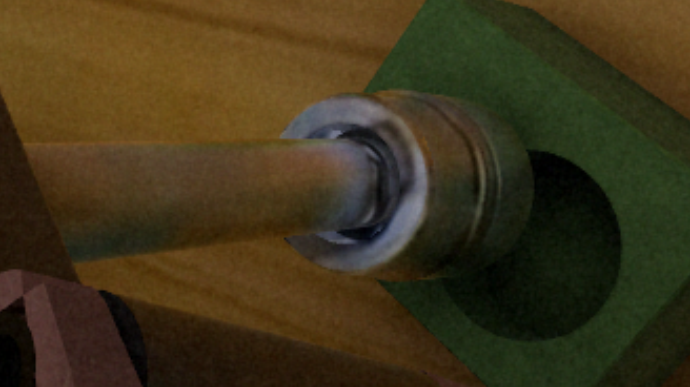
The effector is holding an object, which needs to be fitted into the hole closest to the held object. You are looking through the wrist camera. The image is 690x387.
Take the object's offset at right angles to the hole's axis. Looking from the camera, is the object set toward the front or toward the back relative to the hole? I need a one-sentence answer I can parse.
It is set toward the back.

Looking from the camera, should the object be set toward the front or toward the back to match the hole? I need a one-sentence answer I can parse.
It should be set toward the front.

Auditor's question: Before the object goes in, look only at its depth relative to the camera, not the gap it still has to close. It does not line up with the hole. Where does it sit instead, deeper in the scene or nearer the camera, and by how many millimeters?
Deeper in the scene, 11.5 mm

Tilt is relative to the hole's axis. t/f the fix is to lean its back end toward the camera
false

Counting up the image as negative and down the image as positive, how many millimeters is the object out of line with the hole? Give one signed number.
-9.8 mm

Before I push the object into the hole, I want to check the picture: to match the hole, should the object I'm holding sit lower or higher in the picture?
lower
